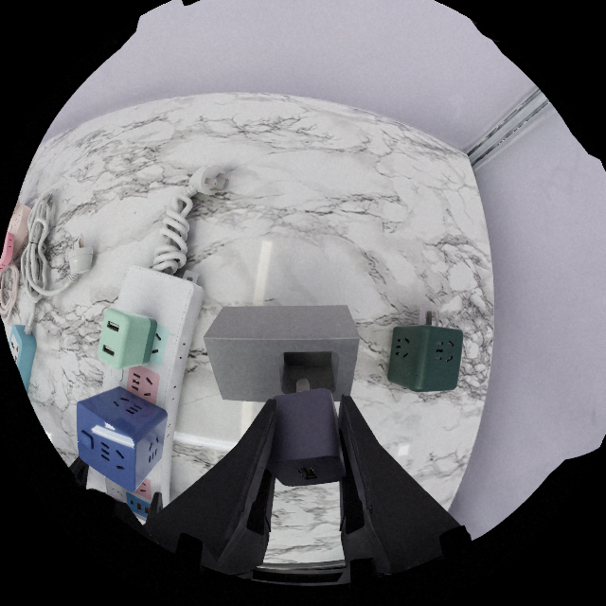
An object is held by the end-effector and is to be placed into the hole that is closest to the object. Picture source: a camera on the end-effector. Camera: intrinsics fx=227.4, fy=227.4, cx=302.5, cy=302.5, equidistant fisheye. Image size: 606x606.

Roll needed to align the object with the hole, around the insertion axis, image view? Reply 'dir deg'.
cw 14
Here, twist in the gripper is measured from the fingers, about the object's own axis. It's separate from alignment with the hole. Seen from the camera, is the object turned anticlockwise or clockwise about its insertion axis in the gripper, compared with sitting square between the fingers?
Anticlockwise
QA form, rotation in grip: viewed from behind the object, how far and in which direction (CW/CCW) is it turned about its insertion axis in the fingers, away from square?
14° CCW
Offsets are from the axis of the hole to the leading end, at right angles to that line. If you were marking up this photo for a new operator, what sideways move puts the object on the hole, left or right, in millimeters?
Right, 2 mm
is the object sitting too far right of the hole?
no
